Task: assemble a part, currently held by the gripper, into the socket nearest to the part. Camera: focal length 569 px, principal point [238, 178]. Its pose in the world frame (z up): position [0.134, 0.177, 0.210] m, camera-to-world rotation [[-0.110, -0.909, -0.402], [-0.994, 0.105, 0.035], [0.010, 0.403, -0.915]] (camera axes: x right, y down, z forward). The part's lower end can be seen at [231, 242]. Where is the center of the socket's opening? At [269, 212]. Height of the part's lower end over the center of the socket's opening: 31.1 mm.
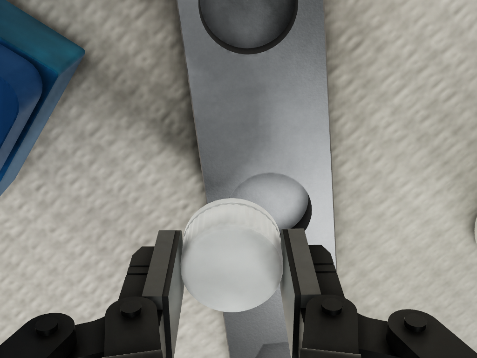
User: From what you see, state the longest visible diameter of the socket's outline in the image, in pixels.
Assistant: 86 px

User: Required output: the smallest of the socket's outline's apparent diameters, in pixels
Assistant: 76 px

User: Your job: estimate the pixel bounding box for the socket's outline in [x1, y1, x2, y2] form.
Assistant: [226, 172, 311, 248]

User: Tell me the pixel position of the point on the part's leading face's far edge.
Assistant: [235, 283]

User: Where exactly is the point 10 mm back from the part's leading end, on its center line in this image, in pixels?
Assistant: [231, 257]

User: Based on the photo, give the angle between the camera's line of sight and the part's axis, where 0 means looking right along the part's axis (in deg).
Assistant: 29 degrees

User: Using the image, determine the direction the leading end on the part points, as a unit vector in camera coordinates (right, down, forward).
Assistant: [-0.01, -0.38, 0.92]

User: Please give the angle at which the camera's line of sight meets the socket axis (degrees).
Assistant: 27 degrees

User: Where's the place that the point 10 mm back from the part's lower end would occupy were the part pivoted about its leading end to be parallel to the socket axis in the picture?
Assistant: [231, 258]

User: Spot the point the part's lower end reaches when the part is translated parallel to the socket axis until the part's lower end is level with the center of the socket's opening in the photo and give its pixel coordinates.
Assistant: [232, 200]

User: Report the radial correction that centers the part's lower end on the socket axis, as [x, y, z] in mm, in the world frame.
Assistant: [-6.4, -13.6, 0.0]

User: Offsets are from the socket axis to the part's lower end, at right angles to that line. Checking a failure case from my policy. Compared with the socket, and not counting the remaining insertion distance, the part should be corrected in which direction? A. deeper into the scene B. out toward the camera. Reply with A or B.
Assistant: A

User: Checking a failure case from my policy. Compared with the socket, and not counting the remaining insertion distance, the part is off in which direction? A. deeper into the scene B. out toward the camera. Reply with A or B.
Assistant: B

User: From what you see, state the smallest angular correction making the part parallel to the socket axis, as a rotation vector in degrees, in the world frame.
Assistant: [0, -1, 0]

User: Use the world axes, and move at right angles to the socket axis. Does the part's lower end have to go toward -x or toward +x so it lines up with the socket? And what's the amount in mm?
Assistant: -x, 6.4 mm

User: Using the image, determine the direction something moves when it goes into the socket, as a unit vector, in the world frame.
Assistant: [0.00, 0.00, -1.00]
